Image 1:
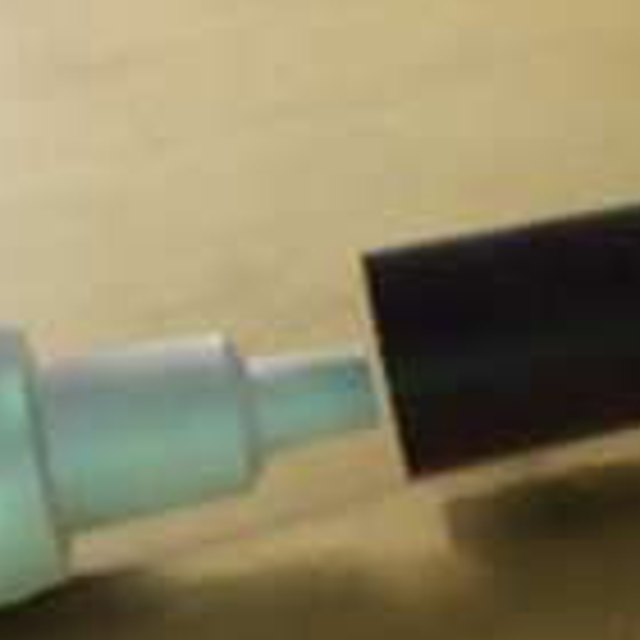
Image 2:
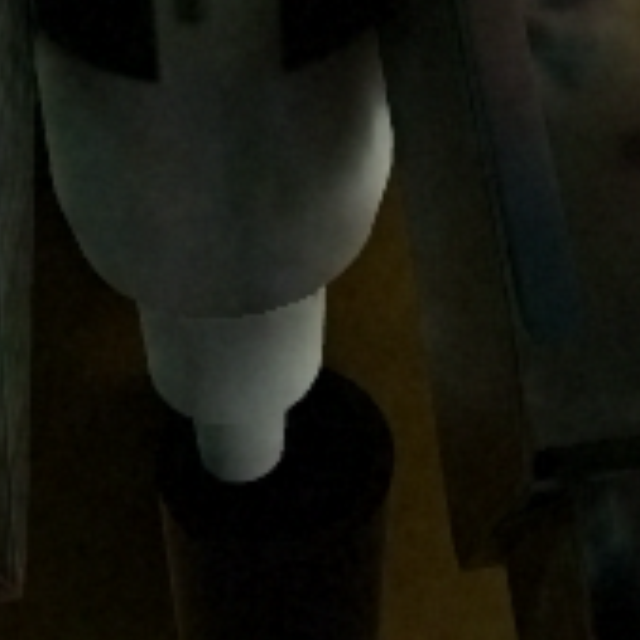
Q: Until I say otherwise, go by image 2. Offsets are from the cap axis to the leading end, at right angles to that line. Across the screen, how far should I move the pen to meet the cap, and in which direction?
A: 2.0 mm to the right

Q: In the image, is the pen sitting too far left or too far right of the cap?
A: Left

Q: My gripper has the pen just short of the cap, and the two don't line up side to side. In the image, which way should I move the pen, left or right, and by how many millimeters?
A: Right, 2.0 mm
